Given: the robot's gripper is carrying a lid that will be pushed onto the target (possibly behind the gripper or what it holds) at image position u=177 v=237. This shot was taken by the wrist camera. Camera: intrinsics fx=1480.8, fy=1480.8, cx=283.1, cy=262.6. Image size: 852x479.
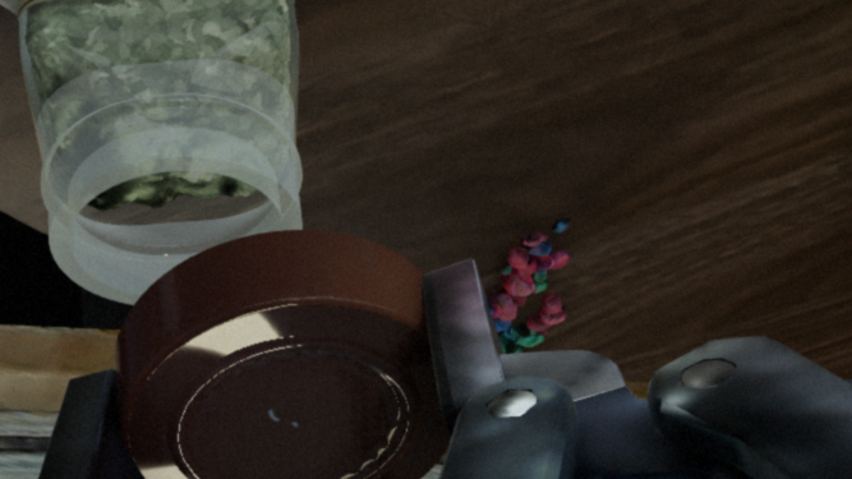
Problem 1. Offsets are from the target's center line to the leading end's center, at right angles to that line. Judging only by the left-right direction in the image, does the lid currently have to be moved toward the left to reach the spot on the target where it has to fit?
Yes
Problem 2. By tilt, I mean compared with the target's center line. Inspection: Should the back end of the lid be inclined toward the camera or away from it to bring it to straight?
The back end should be inclined 12° away from the camera.
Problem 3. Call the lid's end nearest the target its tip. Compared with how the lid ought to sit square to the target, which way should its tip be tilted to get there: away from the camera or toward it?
Toward it
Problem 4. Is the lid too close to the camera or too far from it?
Too close
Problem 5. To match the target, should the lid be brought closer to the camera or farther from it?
Farther
